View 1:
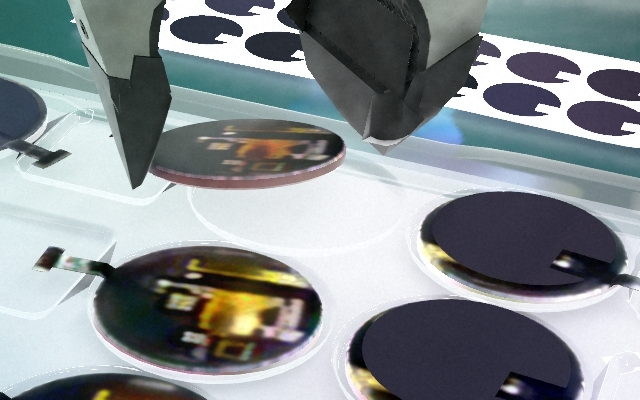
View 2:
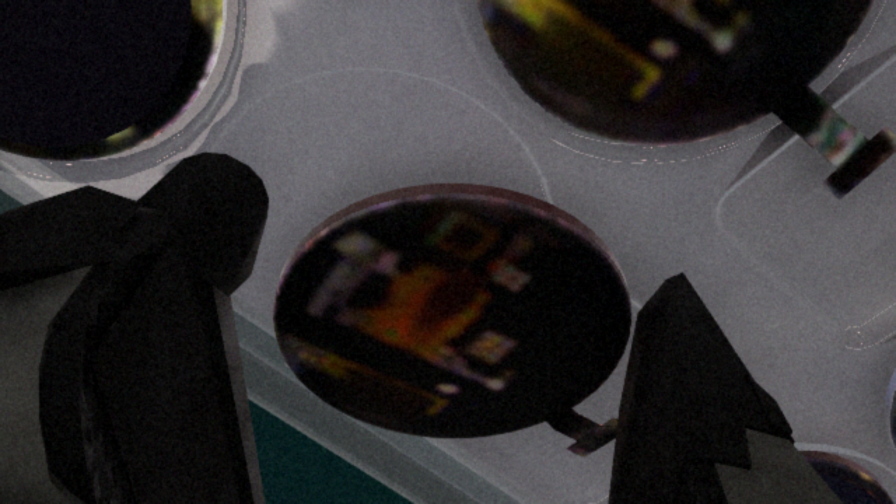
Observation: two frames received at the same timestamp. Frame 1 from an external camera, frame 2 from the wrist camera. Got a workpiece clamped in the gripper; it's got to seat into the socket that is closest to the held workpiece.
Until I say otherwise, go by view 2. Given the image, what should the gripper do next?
Tilt the workpiece's rear end 11° toward the viewer, pivoting on its leading end. Shift the workpiece 11.2 mm to the left and 5.7 mm toward the viewer. Then push it straight in.
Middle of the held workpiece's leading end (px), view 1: (244, 159)
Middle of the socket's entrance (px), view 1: (297, 192)
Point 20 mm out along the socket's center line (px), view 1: (303, 112)
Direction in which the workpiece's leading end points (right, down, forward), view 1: [0.01, 0.95, 0.32]
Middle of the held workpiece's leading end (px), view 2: (452, 319)
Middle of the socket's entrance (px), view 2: (374, 248)
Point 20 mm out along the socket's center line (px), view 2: (357, 339)
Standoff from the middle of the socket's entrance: 6.6 mm
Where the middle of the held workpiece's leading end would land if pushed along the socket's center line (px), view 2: (452, 291)
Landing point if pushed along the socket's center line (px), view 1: (242, 184)
